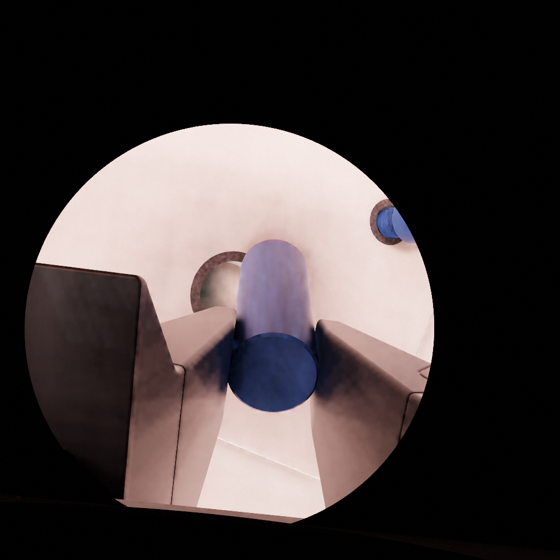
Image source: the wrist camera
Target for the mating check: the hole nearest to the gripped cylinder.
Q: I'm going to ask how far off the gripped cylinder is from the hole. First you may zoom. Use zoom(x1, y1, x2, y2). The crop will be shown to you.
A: zoom(140, 150, 470, 480)
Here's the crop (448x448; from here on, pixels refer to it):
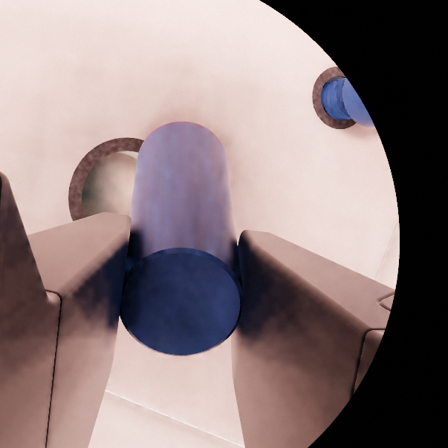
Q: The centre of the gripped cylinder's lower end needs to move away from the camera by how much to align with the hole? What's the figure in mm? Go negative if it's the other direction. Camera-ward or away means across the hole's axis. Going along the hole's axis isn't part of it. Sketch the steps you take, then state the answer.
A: Leading end at (182, 162), hole at (127, 198)
Gap along the axis ≈ 6.6 mm
Pushed straight in, it lands at (169, 163)
Its miss has a component of 41.8 px farther from the camera
Scale that way ≈ 5.14 px/mm
Offset = 41.8 / 5.14 = 8.1 mm
Final answer: -8.1
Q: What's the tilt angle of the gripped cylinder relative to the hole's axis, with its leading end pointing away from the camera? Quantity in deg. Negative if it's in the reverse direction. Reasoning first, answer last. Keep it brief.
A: Leading end at (182, 162)
30 mm back along its center line: (182, 237)
If it were straight, that would be at (258, 158)
The difference has a component of 64.8 px closer to the camera
At about 6.22 px/mm, that's 64.8 / 6.22 = 10.4 mm
Its tail end leans asin(10.4 / 30) = 20° that way, so its leading end points farther from the camera
Final answer: 20
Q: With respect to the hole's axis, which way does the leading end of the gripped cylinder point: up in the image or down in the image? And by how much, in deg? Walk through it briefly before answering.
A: Leading end at (182, 162)
30 mm back along its center line: (182, 237)
If it were straight, that would be at (258, 158)
The difference has a component of 78.8 px down in the image
At about 6.81 px/mm, that's 78.8 / 6.81 = 11.6 mm
Its tail end leans asin(11.6 / 30) = 23° that way, so its leading end points up in the image
Final answer: up, 23°
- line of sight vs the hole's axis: 18°
